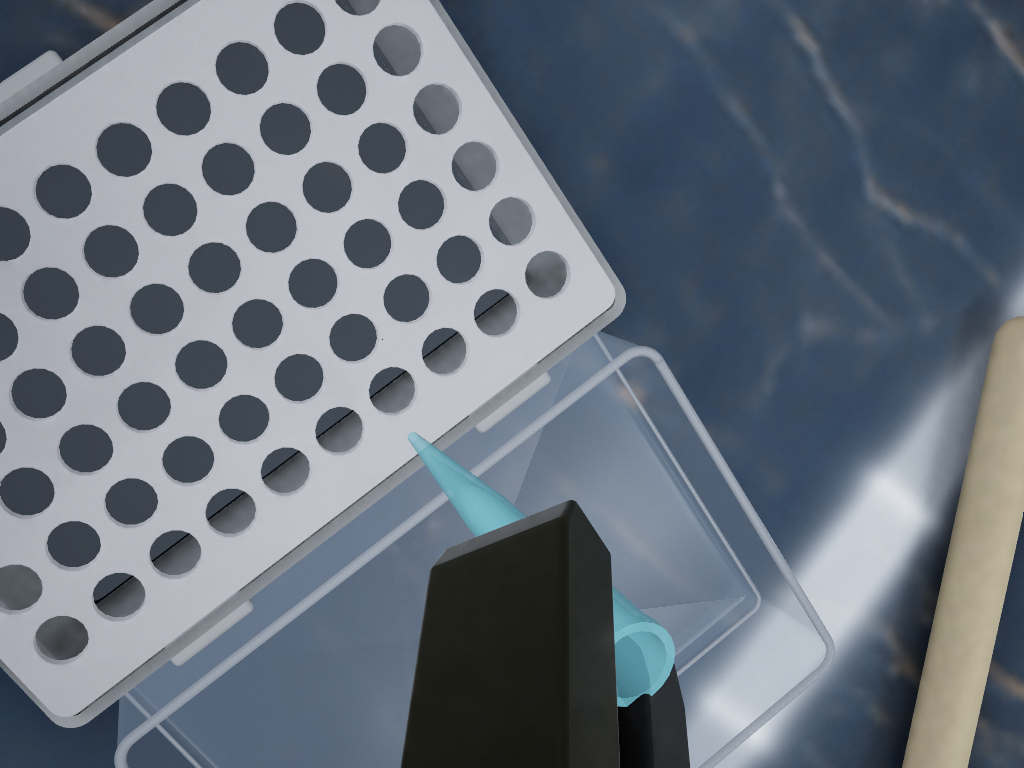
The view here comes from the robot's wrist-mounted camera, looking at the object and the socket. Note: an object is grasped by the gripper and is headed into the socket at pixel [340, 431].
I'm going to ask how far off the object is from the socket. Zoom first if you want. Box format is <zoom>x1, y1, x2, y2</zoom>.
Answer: <zoom>210, 260, 520, 570</zoom>
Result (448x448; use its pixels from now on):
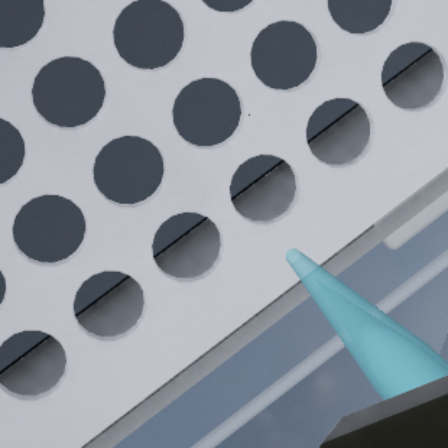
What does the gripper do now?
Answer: Tilt the object's rear end 7° left and 8° up in the image, pivoting on its leading end. Shift the object 10 mm left. Then guide it straight in.
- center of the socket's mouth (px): [188, 247]
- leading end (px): [292, 255]
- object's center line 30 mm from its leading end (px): [400, 364]
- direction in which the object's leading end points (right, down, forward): [-0.40, -0.28, 0.87]
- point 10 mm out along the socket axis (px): [201, 266]
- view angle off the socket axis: 14°
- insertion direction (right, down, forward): [-0.28, -0.16, 0.95]
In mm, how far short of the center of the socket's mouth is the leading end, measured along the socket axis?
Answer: Hard to tell when looking along the axis: roughly 0 to 14 mm. A side view would help.
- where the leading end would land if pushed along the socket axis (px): [273, 236]
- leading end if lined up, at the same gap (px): [202, 267]
